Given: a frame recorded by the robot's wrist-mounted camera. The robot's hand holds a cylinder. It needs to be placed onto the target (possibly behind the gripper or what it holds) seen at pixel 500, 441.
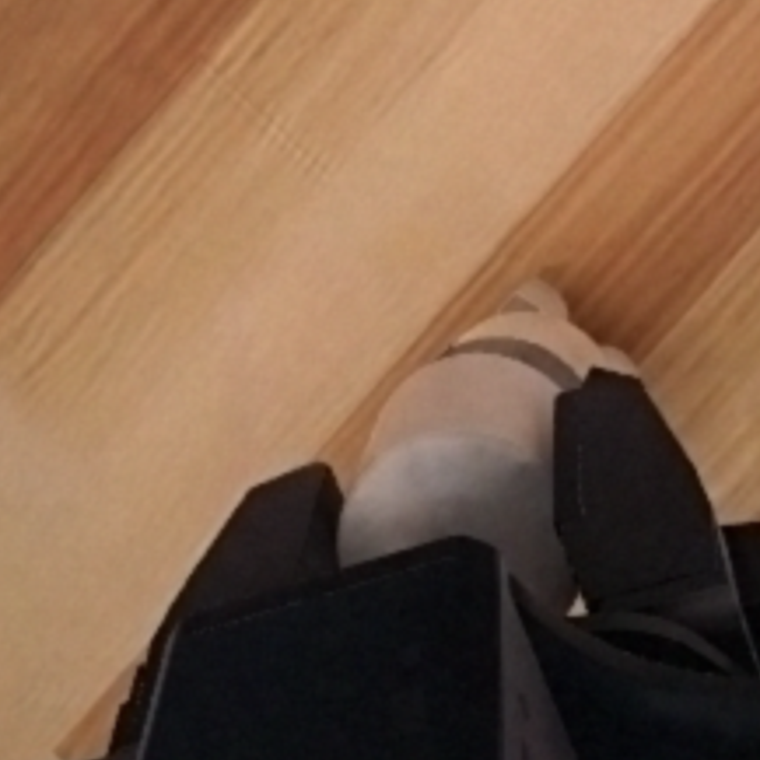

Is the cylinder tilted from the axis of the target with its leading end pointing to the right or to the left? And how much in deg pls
4 deg left
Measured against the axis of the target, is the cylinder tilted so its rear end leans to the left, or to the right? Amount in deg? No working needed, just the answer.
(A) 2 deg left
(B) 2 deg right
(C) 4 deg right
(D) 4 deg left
C
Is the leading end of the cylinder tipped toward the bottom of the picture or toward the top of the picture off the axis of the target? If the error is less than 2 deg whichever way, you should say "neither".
up
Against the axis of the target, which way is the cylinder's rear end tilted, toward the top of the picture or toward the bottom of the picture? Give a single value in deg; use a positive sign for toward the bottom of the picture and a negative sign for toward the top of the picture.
+9
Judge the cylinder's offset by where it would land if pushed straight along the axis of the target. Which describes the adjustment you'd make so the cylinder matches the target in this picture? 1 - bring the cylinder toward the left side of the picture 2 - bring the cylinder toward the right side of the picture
2
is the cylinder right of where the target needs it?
no
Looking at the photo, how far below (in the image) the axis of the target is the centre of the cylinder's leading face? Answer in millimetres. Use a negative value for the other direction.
+1.0
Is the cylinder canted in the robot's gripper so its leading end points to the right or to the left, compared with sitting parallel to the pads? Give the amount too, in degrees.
0 deg
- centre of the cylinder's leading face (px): (480, 456)
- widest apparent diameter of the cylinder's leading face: 219 px
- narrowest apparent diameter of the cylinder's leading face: 207 px
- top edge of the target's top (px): (499, 334)
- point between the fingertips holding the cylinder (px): (469, 485)
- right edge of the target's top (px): (606, 444)
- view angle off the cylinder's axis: 21 deg
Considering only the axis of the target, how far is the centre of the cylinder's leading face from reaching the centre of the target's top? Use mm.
Unclear when looking along the axis: about 0 to 23 mm. A look from the side would help.
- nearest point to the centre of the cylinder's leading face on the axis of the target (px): (494, 449)
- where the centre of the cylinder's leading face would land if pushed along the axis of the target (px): (486, 448)
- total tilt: 10 deg
